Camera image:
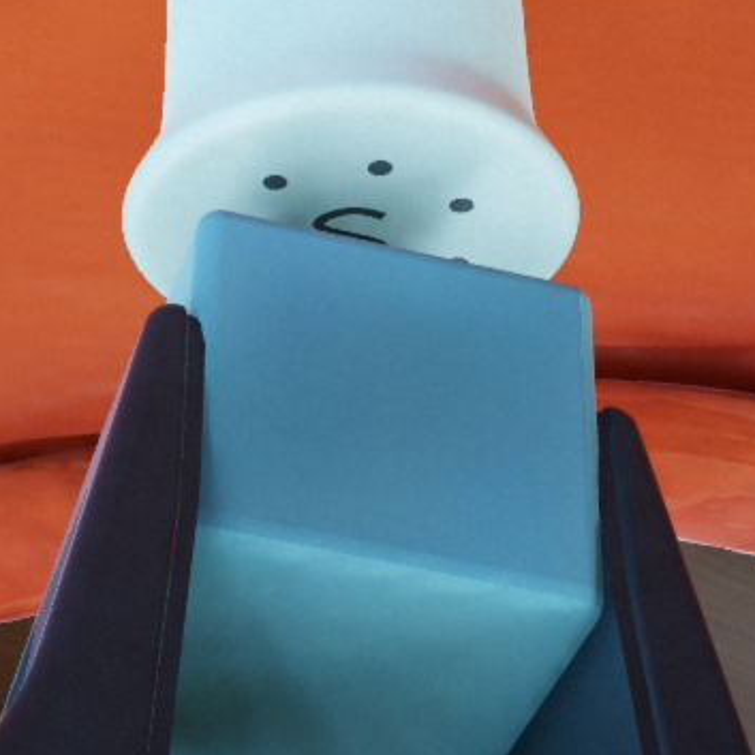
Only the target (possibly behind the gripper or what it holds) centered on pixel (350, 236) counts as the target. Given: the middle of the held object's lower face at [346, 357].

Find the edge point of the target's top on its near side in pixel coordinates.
[347, 99]
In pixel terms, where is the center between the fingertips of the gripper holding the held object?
[385, 429]
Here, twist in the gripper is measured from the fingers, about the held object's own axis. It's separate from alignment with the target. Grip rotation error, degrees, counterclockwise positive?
+1.7°
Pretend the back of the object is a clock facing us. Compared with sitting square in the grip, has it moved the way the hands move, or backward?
It has moved backward, 1.7°.
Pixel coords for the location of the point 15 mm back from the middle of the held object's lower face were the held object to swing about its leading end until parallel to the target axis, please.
[351, 582]
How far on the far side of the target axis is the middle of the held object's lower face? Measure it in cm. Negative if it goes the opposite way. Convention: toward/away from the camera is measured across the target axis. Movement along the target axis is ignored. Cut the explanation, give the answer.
-0.21
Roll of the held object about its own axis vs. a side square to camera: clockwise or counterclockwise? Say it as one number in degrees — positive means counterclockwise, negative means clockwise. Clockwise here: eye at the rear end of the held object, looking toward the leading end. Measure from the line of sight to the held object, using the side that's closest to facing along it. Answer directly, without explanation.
-15.1
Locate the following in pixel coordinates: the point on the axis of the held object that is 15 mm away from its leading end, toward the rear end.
[339, 565]
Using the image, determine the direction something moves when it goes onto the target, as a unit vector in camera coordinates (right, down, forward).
[0.01, -0.77, 0.64]
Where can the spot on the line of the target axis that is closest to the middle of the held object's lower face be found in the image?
[353, 375]
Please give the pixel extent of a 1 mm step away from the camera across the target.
8.7
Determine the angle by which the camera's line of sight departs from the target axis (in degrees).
56.2
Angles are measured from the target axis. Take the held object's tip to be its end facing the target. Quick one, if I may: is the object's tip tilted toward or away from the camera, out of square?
Away
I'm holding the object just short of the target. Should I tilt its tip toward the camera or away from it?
Toward the camera.
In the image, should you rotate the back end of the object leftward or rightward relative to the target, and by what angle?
Rightward, 2.4°
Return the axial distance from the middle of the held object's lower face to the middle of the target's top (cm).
1.02
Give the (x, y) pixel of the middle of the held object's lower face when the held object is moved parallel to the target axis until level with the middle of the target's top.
[343, 218]
